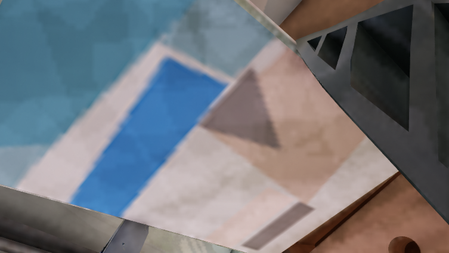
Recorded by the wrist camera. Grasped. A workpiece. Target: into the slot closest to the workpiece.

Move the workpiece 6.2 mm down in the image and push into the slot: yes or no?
No. That move goes the wrong way. Swing the workpiece's back end 2 degrees down in the image and 15 degrees closer to the camera, pivoting on its leading end. Turn it 8 degrees counterclockwise, as seen from its back end. Shift the workpiece 6.2 mm up in the image. Then push it straight in.
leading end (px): (333, 207)
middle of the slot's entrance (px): (353, 196)
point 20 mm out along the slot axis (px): (336, 188)
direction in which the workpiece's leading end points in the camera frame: [0.73, 0.41, 0.54]
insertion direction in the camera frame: [0.59, 0.31, 0.74]
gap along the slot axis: 14.2 mm
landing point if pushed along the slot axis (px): (346, 211)
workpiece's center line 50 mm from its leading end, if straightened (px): (262, 180)
